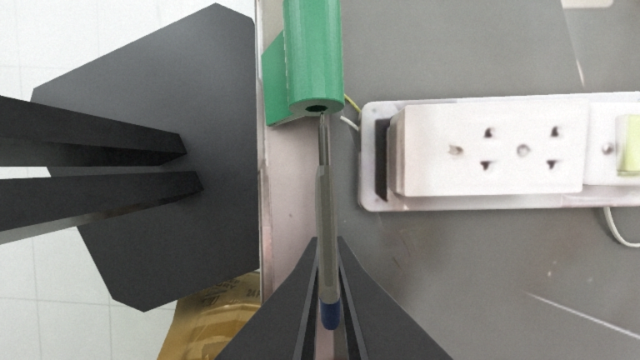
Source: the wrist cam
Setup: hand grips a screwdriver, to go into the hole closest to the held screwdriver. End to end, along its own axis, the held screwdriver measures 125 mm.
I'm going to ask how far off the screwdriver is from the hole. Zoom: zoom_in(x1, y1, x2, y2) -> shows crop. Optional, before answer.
zoom_in(280, 80, 380, 180)
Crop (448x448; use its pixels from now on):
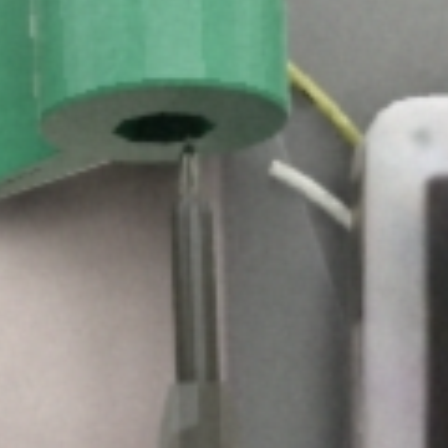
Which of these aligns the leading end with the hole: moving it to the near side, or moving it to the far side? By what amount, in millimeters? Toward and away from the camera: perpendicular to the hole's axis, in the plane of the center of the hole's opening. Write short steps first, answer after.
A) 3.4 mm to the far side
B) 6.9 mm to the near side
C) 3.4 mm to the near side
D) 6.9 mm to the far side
Leading end at (187, 136), hole at (164, 129)
Gap along the axis ≈ 2.1 mm
Pushed straight in, it lands at (187, 119)
Its miss has a component of 8.5 px to the near side
Scale that way ≈ 2.49 px/mm
Offset = 8.5 / 2.49 = 3.4 mm
=> A
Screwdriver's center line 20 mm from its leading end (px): (194, 301)
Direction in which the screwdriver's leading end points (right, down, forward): [-0.04, -1.00, -0.08]
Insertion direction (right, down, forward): [-0.05, -1.00, -0.08]
